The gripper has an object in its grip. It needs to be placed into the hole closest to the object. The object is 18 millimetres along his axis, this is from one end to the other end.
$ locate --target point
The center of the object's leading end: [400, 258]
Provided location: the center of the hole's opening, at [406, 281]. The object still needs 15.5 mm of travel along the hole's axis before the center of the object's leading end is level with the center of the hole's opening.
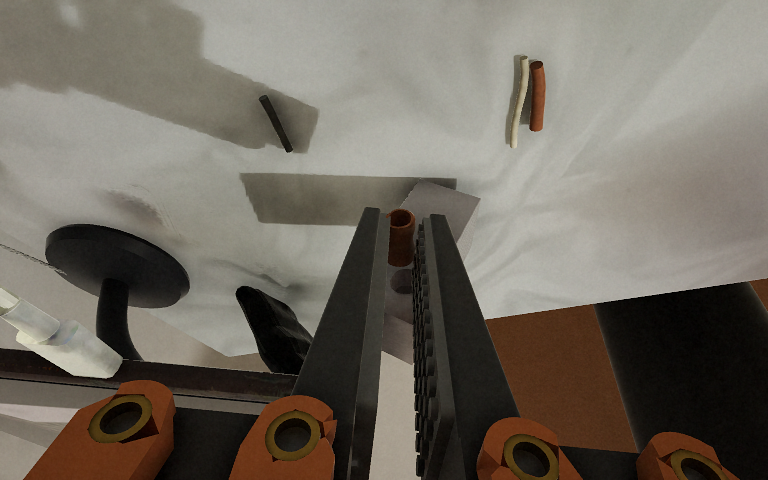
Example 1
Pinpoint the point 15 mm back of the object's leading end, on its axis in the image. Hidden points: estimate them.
[400, 224]
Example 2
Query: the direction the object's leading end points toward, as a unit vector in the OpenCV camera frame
[0.04, 0.65, 0.76]
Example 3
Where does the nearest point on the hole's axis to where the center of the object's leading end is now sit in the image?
[406, 253]
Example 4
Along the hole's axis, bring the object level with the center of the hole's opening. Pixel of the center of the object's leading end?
[401, 285]
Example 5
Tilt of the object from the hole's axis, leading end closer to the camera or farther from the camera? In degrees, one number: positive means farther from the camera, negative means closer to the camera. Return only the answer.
-1
